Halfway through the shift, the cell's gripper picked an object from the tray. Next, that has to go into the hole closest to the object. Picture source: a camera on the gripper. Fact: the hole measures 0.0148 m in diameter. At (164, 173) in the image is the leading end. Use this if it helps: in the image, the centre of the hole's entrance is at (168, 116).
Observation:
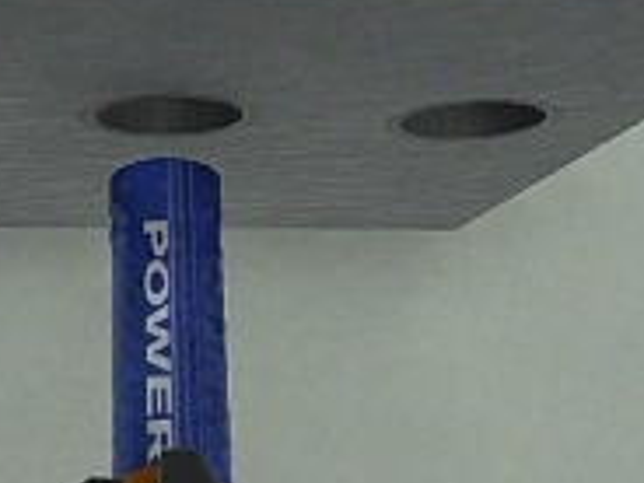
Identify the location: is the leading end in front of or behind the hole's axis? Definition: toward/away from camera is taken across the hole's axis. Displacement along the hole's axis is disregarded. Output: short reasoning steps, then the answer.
Leading end at (164, 173), hole at (168, 116)
Gap along the axis ≈ 7.3 mm
Pushed straight in, it lands at (163, 96)
Its miss has a component of 20.2 px toward the viewer
Scale that way ≈ 2.62 px/mm
Offset = 20.2 / 2.62 = 7.7 mm
Answer: In front
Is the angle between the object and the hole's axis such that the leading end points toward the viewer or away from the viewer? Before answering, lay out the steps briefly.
If it were straight, the object would be seen about 78° from end-on
It's seen about 67° from end-on
Its back end leans 78 - 67 = 11° toward the viewer, so its leading end points away from the viewer
Answer: Away
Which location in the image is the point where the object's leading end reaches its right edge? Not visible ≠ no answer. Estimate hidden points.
(220, 171)
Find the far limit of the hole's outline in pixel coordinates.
(169, 134)
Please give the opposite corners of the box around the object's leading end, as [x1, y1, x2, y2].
[109, 150, 219, 194]
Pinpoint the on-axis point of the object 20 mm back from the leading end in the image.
(170, 388)
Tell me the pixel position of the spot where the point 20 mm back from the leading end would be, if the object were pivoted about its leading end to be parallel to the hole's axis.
(168, 396)
